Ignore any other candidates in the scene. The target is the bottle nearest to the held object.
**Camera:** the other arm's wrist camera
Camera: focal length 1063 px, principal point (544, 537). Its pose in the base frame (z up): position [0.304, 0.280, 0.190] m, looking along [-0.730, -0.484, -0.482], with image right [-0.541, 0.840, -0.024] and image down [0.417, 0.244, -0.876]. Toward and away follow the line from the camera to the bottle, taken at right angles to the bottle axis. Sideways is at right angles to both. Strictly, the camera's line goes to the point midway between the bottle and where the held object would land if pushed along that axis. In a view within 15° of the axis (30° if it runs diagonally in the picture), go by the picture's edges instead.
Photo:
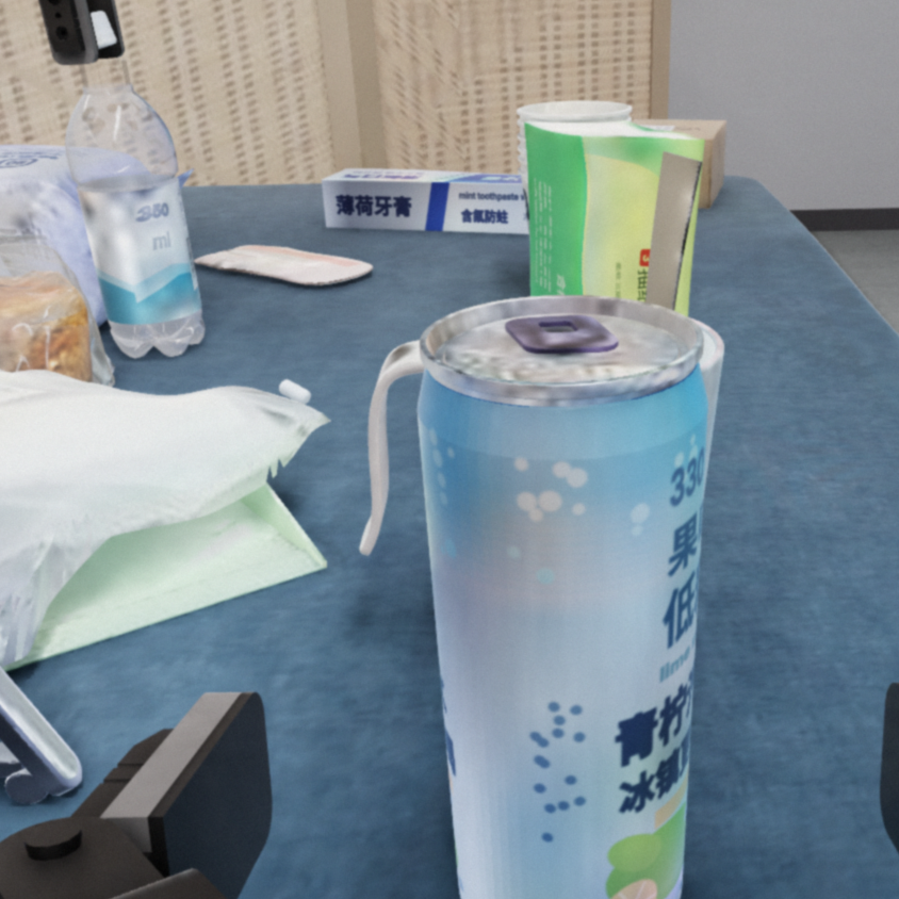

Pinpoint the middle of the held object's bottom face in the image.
(89, 51)
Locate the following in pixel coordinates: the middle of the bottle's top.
(102, 60)
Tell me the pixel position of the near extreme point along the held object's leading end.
(88, 50)
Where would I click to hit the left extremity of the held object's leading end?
(61, 59)
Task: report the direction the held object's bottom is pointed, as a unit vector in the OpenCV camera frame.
[0.26, 0.84, 0.47]
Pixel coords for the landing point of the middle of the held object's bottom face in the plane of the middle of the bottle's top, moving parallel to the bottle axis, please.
(92, 63)
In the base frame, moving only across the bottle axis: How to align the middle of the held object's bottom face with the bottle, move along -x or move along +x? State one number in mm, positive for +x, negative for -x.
-11.1
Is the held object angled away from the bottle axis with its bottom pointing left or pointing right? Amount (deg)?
Right, 13 deg
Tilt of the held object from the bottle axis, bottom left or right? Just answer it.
Right
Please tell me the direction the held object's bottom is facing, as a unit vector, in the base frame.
[-0.13, 0.20, -0.97]
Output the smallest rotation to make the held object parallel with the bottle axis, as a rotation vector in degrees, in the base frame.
[-12, -8, 0]
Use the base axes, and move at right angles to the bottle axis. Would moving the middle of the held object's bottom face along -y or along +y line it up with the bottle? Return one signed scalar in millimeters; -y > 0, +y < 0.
6.0
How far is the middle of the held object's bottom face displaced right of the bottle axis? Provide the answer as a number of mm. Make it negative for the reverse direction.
-5.4
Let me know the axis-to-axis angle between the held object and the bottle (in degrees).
14 deg
